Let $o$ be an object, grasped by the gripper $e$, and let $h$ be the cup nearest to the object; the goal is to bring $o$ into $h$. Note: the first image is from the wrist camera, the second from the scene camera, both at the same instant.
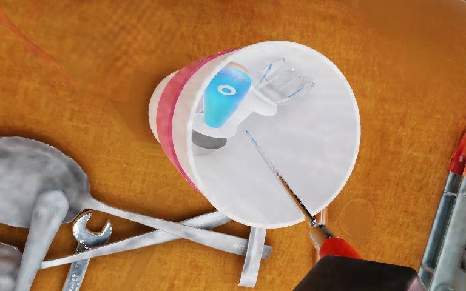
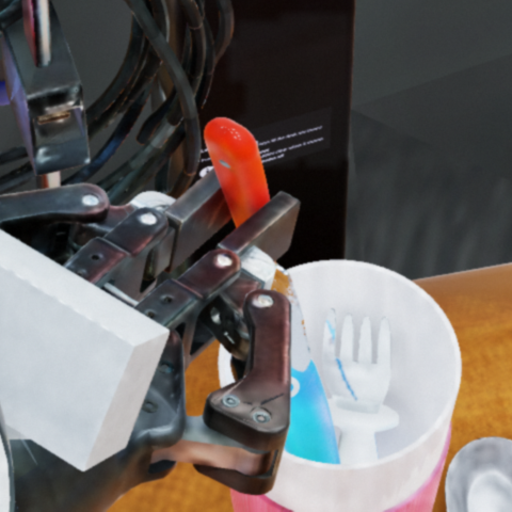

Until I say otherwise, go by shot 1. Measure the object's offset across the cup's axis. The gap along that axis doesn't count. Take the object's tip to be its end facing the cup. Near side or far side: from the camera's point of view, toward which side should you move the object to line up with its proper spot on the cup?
Far side
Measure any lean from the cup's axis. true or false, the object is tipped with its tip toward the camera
false
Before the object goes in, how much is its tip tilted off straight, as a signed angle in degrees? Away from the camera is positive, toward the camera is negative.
+8°
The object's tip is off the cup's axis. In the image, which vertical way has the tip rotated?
Up
